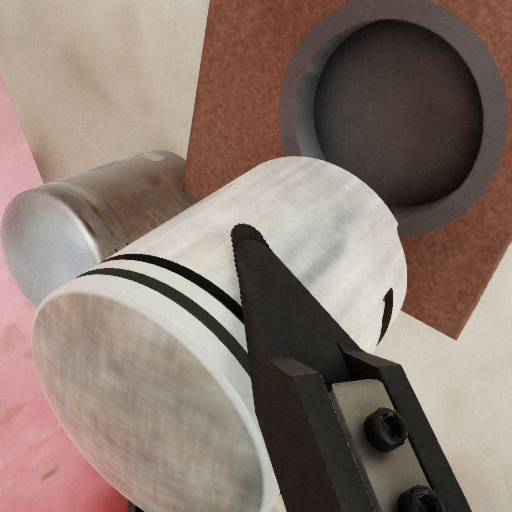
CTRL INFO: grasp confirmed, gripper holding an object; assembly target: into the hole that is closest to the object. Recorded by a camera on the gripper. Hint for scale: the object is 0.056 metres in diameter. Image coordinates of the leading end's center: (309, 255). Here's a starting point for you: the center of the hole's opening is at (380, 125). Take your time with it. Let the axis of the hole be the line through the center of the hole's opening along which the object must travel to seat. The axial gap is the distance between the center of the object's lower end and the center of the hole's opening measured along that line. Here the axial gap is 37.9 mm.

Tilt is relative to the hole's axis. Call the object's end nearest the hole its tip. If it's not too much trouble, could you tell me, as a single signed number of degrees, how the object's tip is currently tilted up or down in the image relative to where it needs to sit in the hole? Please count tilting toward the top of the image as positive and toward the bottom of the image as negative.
+4°
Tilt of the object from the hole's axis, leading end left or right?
Left
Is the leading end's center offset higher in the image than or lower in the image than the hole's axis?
Lower
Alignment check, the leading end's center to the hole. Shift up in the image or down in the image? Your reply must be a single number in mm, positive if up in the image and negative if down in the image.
28.2
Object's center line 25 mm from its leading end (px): (261, 301)
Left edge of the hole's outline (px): (294, 113)
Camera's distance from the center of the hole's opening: 17.6 cm
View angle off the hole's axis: 25°
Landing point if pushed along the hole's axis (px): (366, 212)
